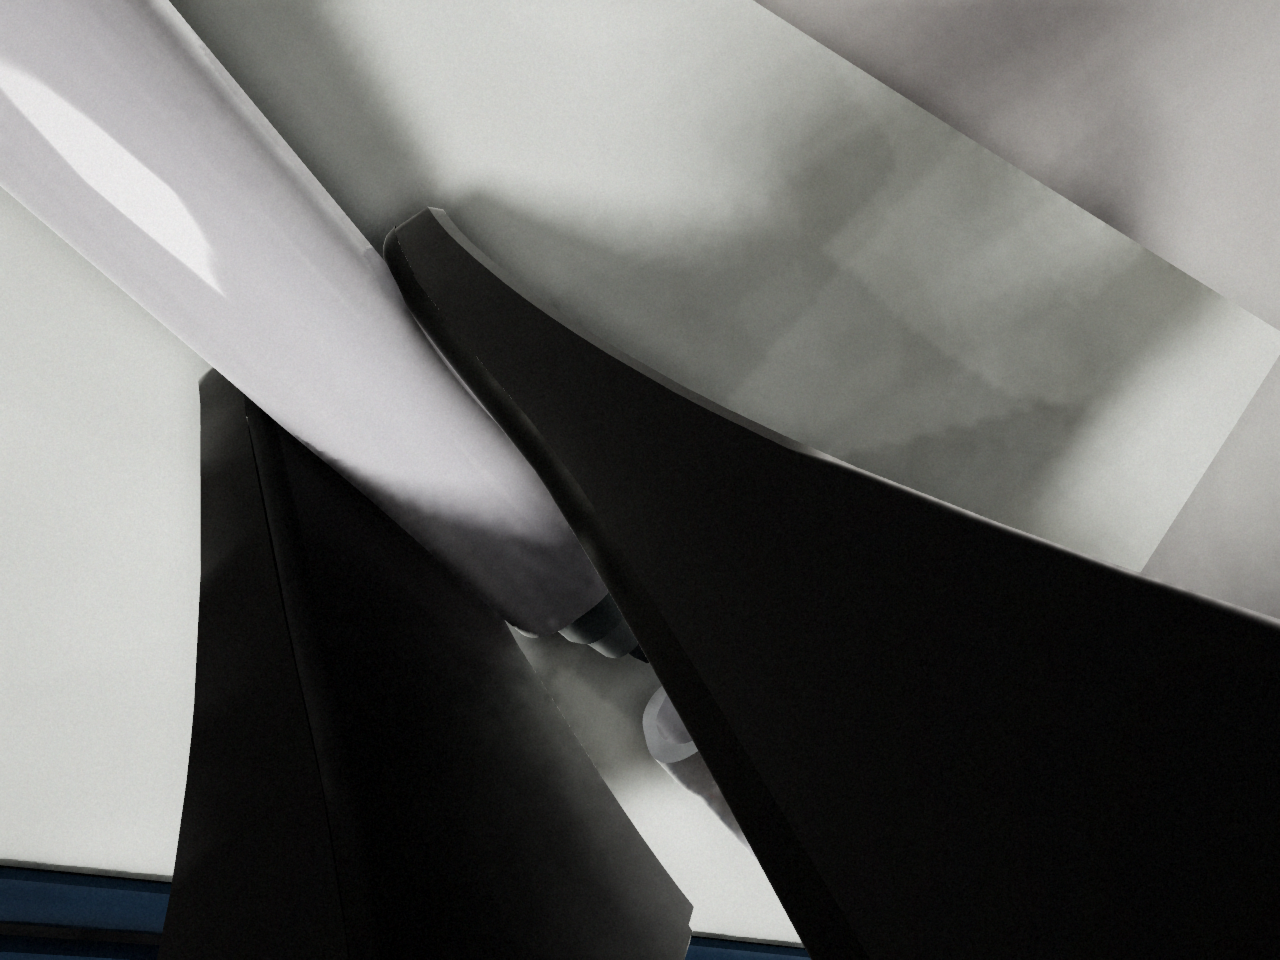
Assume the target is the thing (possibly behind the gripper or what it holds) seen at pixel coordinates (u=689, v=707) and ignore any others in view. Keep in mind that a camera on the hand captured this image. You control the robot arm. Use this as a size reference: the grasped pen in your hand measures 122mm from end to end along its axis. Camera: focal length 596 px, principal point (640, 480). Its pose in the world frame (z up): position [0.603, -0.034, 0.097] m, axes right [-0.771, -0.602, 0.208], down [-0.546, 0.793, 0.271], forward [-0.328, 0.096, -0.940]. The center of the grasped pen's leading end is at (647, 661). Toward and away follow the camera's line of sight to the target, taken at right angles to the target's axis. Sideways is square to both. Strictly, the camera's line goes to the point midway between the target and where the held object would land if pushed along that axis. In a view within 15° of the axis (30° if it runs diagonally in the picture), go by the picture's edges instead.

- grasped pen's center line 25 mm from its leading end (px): (549, 560)
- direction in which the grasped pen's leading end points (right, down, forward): [0.48, 0.66, 0.57]
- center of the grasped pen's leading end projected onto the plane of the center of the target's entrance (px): (679, 699)
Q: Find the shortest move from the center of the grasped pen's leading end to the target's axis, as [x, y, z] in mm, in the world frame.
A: [-0.3, -0.7, 2.7]
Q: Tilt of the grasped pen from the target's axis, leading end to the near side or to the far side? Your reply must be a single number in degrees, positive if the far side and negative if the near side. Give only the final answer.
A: 15
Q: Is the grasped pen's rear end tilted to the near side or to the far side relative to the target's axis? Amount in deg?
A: 15° to the near side
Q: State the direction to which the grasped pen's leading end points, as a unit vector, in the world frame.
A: [-0.92, 0.29, -0.26]
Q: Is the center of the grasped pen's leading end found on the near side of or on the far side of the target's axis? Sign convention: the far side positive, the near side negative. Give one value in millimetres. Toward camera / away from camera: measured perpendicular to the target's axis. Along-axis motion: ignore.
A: 2.8
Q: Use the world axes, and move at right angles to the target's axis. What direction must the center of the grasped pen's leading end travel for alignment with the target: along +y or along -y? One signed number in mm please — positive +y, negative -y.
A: -0.7
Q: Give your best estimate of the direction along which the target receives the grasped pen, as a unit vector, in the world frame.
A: [-0.95, 0.30, -0.01]
